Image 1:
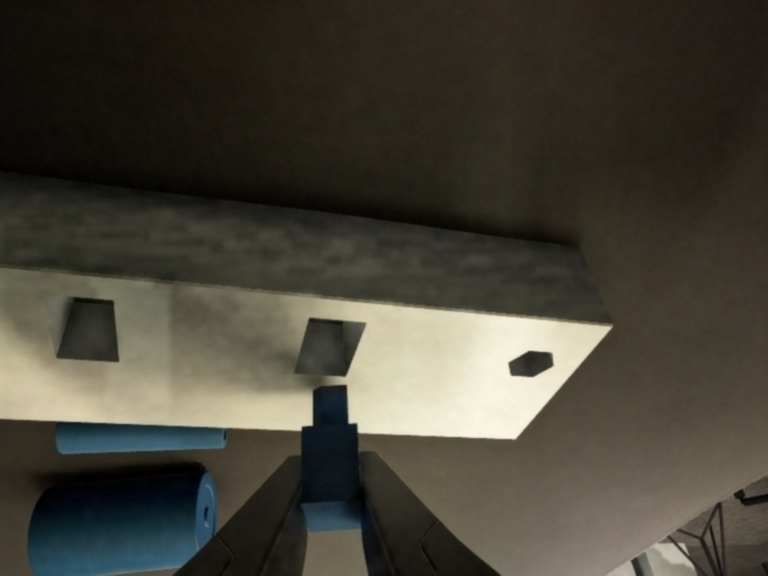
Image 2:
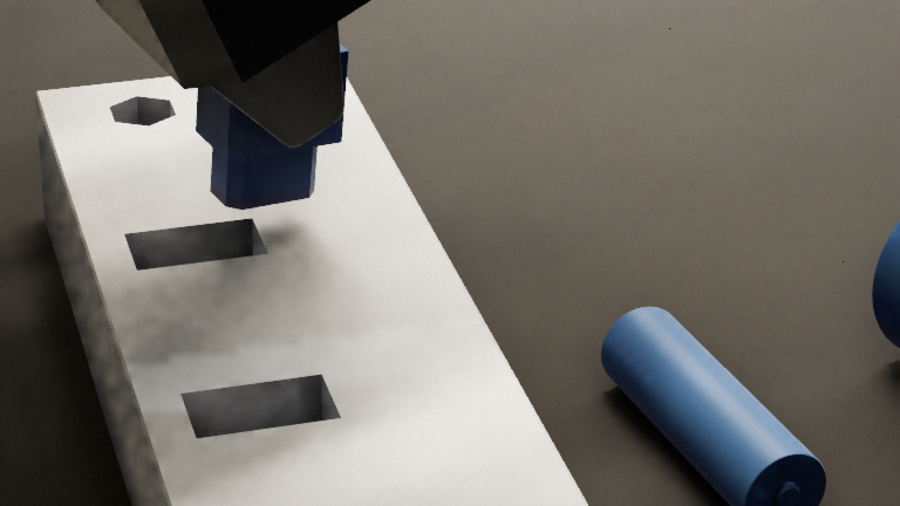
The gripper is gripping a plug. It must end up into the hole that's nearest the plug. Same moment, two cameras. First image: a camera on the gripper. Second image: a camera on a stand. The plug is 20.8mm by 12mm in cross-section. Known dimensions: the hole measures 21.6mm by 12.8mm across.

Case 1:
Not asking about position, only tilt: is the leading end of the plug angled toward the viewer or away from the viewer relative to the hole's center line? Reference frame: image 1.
toward
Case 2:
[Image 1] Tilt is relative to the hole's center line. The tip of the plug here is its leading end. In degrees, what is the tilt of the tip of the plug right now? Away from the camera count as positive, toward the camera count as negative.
-5°
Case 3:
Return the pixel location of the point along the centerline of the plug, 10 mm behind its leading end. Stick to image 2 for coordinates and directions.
[268, 139]
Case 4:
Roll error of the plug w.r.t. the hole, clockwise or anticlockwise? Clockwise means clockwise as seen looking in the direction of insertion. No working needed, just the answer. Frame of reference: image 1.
anticlockwise
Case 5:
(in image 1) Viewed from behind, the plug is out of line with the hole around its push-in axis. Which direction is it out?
Counterclockwise
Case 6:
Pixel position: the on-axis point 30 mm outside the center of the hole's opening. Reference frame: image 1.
[334, 473]
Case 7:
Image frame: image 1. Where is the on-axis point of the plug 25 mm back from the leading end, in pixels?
[333, 508]
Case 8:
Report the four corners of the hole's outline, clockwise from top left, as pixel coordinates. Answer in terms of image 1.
[309, 317], [366, 322], [345, 376], [293, 373]
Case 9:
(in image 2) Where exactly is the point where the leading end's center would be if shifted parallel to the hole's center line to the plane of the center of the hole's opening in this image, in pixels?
[266, 226]
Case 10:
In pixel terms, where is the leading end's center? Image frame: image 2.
[265, 193]
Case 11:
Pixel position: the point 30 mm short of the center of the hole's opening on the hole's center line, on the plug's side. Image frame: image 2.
[187, 78]
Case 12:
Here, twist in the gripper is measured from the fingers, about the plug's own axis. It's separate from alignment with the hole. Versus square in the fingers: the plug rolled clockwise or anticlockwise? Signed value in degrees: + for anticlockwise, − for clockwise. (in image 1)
1
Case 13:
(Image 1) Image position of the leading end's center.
[331, 401]
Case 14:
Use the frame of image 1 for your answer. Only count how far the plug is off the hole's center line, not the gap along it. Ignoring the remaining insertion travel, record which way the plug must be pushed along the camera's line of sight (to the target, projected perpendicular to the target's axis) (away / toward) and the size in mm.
Toward, 12.8 mm
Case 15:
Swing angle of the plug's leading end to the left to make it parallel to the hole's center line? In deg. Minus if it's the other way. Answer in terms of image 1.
1
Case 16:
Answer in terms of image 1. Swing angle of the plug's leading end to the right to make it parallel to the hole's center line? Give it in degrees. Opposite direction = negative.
-1
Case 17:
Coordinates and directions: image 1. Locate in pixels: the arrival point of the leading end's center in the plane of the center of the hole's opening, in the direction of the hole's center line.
[330, 379]
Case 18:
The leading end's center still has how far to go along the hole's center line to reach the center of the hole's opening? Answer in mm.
6.2 mm
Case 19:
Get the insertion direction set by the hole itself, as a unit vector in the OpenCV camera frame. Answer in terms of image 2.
[0.00, 0.88, 0.48]
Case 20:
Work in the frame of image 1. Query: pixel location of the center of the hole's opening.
[328, 349]
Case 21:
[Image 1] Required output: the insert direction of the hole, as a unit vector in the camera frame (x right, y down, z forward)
[-0.10, -0.75, 0.66]
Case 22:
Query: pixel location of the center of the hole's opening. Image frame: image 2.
[195, 243]
